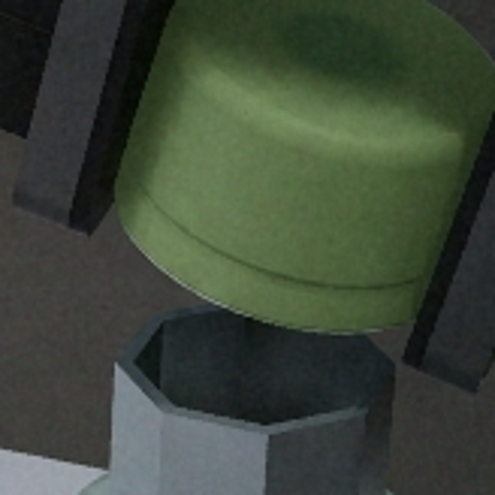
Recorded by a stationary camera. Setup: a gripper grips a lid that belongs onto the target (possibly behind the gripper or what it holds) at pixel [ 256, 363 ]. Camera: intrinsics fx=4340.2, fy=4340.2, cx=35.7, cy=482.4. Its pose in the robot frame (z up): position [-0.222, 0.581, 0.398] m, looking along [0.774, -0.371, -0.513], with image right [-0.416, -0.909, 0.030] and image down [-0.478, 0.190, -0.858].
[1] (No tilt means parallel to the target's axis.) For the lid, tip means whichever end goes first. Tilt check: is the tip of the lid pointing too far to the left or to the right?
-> left
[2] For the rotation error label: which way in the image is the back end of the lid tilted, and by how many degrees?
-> Right, 12°
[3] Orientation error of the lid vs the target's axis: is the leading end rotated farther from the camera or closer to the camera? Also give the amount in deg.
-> 5 degrees farther
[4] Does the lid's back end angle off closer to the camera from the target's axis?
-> Yes
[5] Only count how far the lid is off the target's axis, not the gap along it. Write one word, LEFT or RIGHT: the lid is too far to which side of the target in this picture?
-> RIGHT
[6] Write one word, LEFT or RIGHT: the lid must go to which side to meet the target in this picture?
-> LEFT
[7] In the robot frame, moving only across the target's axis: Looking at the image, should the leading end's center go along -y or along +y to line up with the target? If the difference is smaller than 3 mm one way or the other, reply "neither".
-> neither
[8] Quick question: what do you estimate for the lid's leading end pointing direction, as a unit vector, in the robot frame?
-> [0.18, 0.14, -0.97]
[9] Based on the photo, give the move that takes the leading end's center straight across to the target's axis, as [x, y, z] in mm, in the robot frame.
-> [1.3, 1.0, 0.0]
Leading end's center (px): x=283, y=227
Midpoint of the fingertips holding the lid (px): x=296, y=186
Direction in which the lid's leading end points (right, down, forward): [-0.23, 0.77, 0.59]
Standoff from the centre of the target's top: 13.4 mm
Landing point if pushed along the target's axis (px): x=273, y=368
